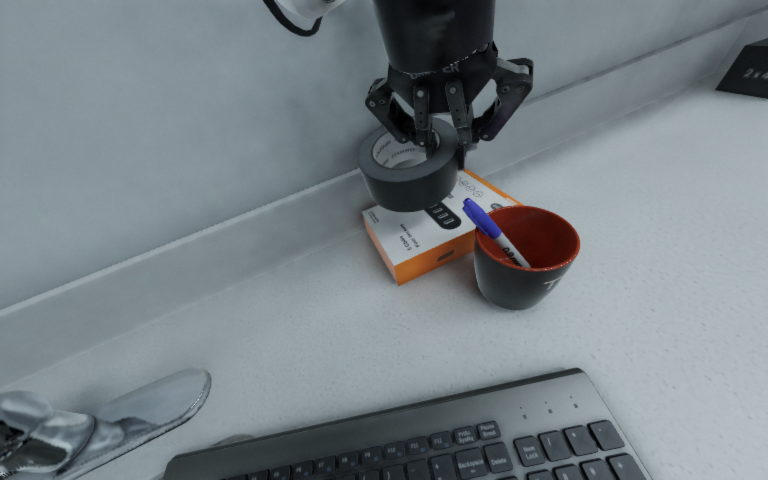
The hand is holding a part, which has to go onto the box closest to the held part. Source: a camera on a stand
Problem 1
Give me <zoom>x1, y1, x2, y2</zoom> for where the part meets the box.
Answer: <zoom>250, 70, 550, 370</zoom>
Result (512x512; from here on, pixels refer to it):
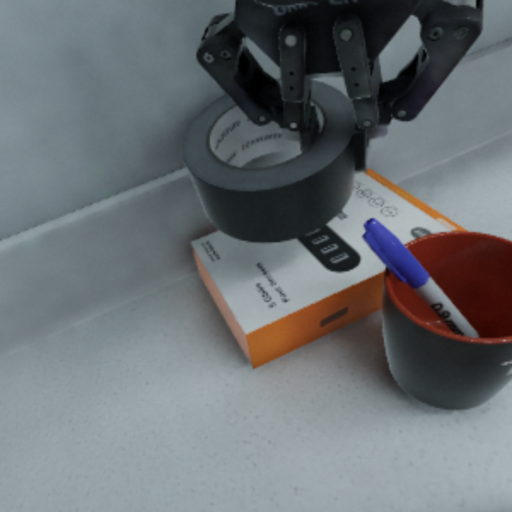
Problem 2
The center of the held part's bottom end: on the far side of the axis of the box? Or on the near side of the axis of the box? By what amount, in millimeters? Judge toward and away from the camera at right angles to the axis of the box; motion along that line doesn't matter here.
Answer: Hard to tell from this view: somewhere between 0.0 mm and 10.0 mm to the far side. I'd look again from closer, or from another side.
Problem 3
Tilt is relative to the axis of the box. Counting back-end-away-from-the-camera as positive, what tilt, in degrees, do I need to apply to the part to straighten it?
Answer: 11 degrees
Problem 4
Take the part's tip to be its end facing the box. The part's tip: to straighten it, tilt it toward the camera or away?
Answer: Toward, by 11°.
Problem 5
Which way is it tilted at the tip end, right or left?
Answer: right
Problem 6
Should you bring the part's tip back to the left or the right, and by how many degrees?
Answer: The left, 2°
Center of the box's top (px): (317, 237)
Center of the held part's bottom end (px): (275, 184)
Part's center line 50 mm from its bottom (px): (265, 128)
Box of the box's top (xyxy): [189, 167, 470, 335]
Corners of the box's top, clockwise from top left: (189, 242), (370, 167), (470, 231), (244, 335)
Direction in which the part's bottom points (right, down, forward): [0.23, 0.54, 0.81]
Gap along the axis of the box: 53.7 mm
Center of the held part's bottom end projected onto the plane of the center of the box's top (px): (282, 238)
